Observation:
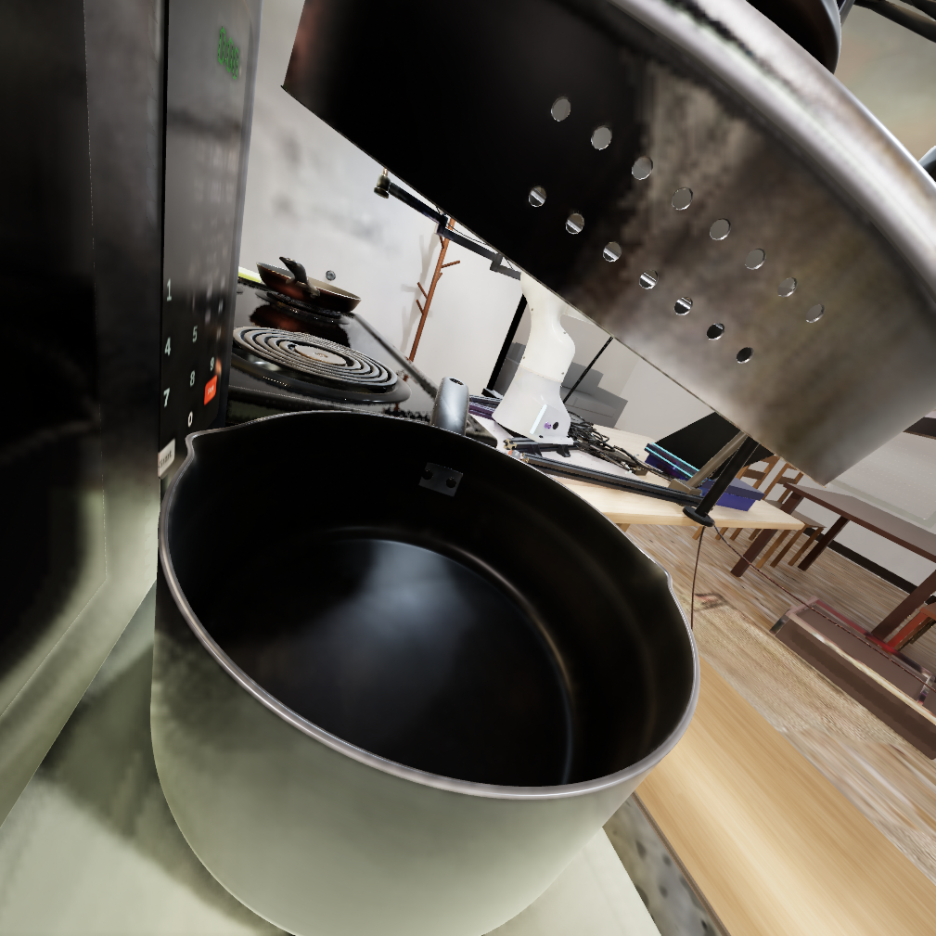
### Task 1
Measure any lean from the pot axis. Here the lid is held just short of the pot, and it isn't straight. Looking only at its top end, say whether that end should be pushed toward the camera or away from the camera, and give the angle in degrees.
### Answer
Away from the camera, 7°

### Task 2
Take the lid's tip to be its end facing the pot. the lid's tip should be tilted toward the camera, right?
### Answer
yes

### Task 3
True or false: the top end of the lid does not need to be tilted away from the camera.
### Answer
False

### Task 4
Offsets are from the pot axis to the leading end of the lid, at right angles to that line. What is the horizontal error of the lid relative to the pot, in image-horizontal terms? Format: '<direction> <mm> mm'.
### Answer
right 5.4 mm

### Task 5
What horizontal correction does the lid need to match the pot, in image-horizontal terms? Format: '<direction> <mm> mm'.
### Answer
left 5.4 mm

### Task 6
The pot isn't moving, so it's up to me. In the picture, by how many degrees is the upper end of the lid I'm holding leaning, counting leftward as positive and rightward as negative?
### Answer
-14°

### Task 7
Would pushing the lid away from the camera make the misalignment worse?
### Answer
Yes

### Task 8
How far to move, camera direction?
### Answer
10.6 mm toward the camera.
